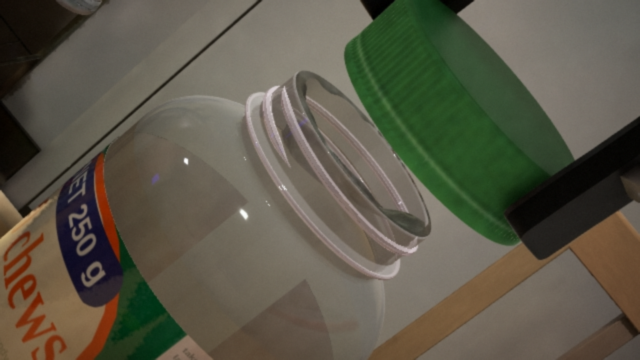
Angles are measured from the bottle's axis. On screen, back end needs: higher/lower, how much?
Lower, 2.1°
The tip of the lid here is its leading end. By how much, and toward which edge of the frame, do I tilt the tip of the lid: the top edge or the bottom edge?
2.1° toward the top edge
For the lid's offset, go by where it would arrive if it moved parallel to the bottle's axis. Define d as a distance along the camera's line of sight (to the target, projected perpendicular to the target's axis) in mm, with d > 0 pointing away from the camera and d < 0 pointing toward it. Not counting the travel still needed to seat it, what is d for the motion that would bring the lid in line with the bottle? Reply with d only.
3.7
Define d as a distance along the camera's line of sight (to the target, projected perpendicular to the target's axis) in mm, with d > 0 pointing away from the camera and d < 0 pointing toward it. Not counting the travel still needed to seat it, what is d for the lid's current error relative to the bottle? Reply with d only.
-3.7
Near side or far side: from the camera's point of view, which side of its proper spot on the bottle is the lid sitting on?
Near side
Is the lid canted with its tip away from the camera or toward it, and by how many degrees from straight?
Tip away from the camera, 3.0°
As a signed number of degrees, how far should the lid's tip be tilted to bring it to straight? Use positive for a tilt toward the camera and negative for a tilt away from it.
+3.0°
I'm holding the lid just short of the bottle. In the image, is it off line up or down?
down
